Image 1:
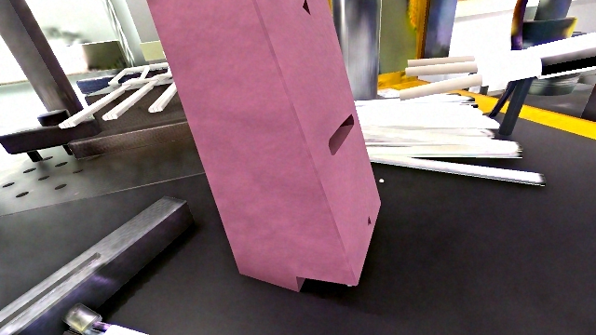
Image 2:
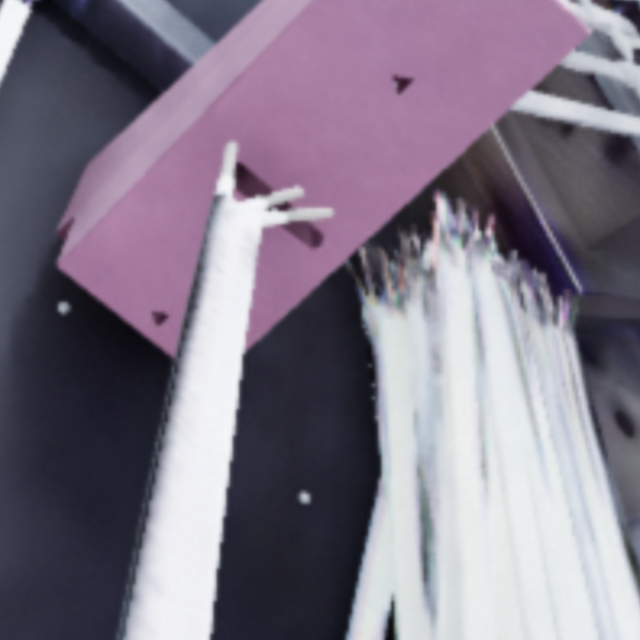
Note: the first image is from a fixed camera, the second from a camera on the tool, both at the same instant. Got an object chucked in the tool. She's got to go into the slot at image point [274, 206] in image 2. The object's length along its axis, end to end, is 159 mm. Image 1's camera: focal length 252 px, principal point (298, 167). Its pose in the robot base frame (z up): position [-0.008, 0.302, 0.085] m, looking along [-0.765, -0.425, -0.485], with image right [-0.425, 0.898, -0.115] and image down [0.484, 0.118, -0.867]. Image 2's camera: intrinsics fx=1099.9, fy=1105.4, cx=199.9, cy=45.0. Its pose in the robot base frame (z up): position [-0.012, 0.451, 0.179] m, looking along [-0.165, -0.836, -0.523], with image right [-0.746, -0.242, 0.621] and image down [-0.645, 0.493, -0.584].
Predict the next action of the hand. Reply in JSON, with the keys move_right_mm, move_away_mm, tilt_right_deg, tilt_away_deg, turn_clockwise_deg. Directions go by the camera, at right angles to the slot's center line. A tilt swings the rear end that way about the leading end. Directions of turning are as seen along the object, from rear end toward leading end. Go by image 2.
{"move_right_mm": -1.0, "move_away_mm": 16.5, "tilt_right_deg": 1, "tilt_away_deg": -2, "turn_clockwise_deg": 0}

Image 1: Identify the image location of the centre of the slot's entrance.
(343, 132)

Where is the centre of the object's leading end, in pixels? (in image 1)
(404, 78)

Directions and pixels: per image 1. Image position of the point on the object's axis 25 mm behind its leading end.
(561, 40)

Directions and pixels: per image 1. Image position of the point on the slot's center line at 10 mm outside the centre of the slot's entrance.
(374, 126)

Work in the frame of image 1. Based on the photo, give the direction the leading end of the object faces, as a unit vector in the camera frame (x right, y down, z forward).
[-0.85, 0.07, 0.52]

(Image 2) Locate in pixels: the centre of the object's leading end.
(280, 180)

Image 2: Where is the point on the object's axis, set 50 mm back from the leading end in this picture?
(268, 356)

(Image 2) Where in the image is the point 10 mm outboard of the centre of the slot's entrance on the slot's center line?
(273, 230)

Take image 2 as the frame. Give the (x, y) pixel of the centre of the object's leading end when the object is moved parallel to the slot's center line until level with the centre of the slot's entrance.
(282, 130)

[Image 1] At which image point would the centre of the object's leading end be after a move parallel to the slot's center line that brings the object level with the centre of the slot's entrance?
(319, 101)

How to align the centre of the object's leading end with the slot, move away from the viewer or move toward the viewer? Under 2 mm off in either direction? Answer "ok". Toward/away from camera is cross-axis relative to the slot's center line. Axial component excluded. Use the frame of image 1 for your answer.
Away
